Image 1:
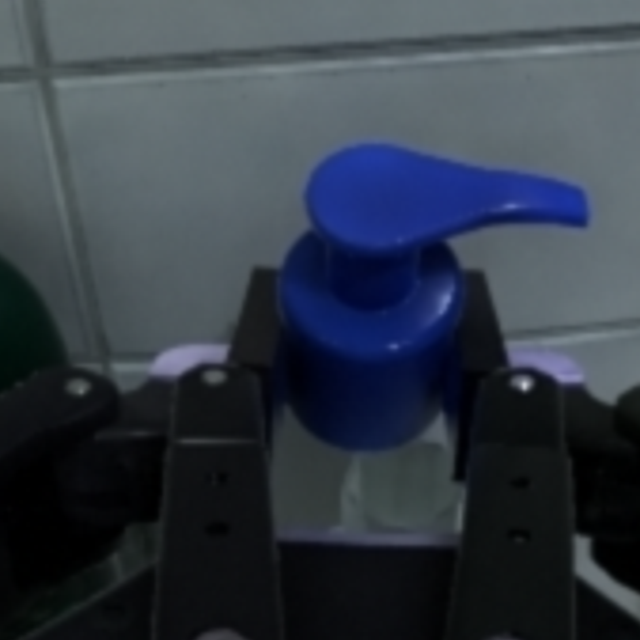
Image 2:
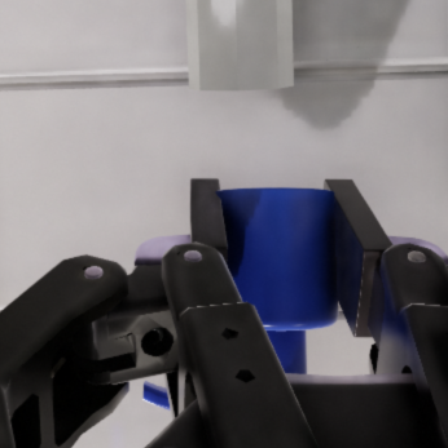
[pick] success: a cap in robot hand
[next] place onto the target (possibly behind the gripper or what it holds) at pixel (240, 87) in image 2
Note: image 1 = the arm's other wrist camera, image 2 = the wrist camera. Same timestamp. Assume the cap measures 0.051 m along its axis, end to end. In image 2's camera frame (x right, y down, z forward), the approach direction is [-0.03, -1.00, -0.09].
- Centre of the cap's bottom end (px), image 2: (273, 192)
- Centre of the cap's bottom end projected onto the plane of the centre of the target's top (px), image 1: (367, 474)
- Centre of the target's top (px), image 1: (405, 481)
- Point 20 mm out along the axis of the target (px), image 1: (407, 410)
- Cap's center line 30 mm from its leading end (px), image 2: (275, 317)
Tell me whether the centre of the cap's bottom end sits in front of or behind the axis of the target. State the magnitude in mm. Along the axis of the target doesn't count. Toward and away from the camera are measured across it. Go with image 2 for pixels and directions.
Behind, 2.8 mm
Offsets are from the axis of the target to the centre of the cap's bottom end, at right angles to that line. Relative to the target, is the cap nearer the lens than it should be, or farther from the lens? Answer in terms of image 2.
Farther
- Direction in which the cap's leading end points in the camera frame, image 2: [0.00, -0.98, 0.19]
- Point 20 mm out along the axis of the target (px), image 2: (243, 169)
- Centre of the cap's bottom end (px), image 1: (366, 378)
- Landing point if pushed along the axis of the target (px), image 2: (270, 85)
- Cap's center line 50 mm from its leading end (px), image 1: (374, 196)
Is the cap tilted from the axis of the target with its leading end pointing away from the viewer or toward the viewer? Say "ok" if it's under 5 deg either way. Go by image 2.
Away
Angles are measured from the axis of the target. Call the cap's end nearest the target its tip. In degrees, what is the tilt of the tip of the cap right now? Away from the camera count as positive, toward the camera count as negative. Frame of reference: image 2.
+16°
